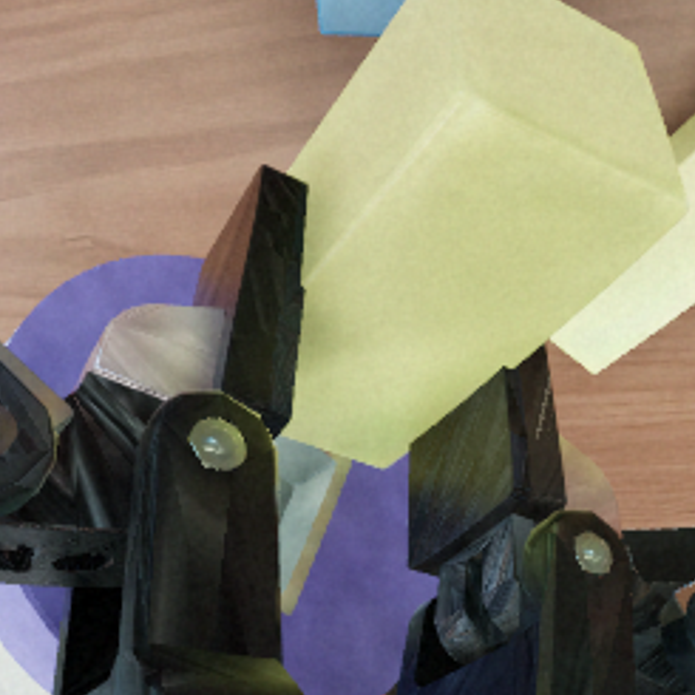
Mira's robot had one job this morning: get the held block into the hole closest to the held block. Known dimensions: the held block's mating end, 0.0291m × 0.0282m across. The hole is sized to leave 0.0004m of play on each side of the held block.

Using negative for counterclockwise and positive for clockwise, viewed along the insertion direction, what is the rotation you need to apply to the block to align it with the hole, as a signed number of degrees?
+16°
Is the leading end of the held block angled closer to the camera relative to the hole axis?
no
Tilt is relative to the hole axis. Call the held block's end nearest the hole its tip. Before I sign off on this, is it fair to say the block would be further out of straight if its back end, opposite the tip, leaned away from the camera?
No
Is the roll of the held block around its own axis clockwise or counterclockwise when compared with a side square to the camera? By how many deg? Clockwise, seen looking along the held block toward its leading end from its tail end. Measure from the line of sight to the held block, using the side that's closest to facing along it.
counterclockwise, 29 degrees
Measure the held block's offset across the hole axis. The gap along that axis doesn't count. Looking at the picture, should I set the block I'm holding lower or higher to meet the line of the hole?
lower
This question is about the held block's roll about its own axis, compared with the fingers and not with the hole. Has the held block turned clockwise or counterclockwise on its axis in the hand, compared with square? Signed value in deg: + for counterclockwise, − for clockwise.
+1
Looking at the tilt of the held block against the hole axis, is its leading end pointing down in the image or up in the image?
down
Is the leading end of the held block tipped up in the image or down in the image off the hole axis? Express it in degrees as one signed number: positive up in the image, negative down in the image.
-5
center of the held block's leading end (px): (305, 357)
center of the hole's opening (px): (244, 477)
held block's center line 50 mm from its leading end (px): (512, 128)
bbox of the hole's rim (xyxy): [134, 365, 338, 595]
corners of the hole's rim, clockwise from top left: (210, 365), (338, 461), (283, 595), (134, 492)
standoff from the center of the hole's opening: 27.6 mm
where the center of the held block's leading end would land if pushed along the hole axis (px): (209, 430)
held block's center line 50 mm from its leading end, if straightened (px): (557, 147)
